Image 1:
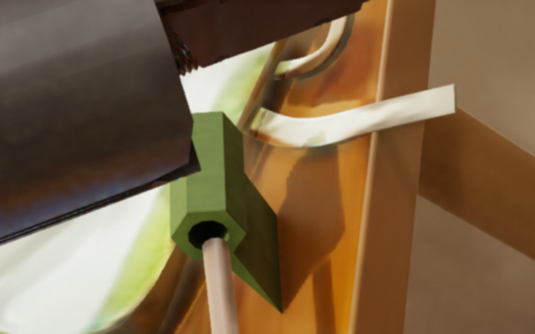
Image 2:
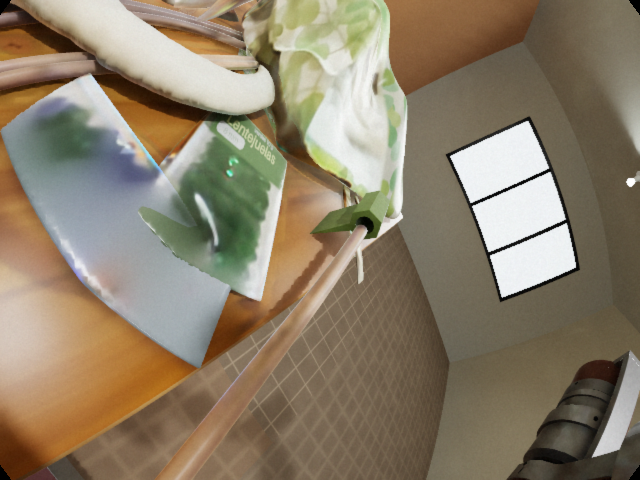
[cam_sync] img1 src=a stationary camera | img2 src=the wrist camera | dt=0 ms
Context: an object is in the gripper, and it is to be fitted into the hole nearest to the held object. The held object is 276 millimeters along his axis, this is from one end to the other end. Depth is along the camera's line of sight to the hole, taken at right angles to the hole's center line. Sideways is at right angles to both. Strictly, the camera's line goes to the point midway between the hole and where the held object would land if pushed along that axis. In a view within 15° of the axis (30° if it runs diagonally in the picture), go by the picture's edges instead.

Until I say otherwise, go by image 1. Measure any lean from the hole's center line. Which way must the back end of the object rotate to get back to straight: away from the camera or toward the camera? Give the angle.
Toward the camera, 3.3°

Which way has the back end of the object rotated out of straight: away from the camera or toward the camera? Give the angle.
Away from the camera, 3.3°

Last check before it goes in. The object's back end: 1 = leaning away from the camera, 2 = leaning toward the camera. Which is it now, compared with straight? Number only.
1

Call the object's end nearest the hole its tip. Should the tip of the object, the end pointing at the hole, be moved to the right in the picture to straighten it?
Yes

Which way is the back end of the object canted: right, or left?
It's canted right.

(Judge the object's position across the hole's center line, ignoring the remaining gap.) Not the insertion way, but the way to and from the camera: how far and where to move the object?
0.7 mm closer to the camera

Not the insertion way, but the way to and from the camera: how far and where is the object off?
0.7 mm too far from the camera

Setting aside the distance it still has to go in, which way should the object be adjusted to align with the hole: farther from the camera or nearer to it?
Nearer

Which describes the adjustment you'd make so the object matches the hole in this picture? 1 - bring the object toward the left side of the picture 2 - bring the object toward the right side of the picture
1

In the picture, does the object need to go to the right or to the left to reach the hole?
It needs to go to the left.

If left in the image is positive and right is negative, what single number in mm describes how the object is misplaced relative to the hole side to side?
-2.2 mm
